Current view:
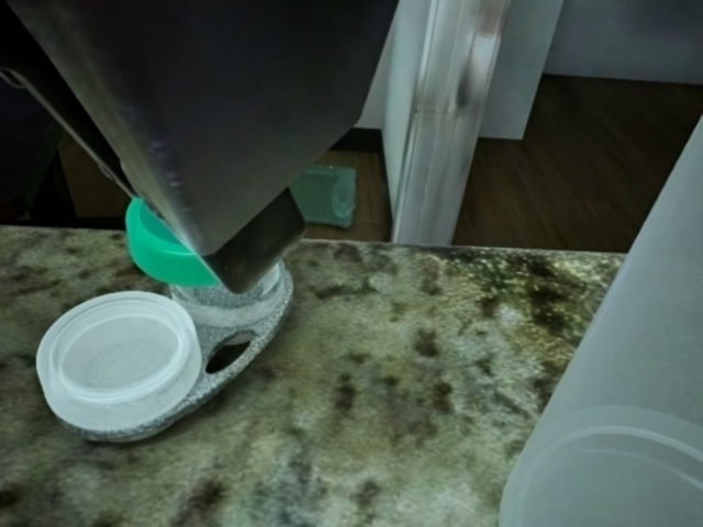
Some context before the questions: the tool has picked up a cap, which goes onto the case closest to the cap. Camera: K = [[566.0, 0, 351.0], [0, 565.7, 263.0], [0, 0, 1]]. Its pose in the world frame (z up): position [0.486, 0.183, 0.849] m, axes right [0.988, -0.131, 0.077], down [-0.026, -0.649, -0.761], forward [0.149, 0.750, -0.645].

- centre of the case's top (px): x=227, y=269
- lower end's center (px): x=202, y=238
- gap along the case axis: 11.8 mm
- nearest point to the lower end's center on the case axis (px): x=223, y=231
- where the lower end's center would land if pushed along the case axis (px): x=206, y=277
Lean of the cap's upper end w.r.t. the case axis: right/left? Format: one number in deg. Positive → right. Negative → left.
0.0
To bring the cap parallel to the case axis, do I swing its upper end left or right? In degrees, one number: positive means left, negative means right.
0.0
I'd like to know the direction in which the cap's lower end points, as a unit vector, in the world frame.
[-0.01, 0.05, -1.00]
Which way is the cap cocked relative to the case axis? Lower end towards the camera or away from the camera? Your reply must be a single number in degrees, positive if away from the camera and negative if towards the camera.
2.7
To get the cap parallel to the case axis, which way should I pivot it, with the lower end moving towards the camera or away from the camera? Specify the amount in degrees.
towards, 2.7 degrees
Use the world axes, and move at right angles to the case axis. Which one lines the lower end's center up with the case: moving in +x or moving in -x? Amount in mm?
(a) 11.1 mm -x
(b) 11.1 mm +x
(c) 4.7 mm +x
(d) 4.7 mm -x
c
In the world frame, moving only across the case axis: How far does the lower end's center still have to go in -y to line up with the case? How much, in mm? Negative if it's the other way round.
-2.5
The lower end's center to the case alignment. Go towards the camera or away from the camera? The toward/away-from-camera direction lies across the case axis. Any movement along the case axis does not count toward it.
away
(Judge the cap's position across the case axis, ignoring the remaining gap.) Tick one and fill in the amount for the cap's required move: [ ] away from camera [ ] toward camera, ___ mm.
Away from camera, 2.0 mm
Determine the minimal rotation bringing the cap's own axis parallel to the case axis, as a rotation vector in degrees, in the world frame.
[-3, 0, 0]
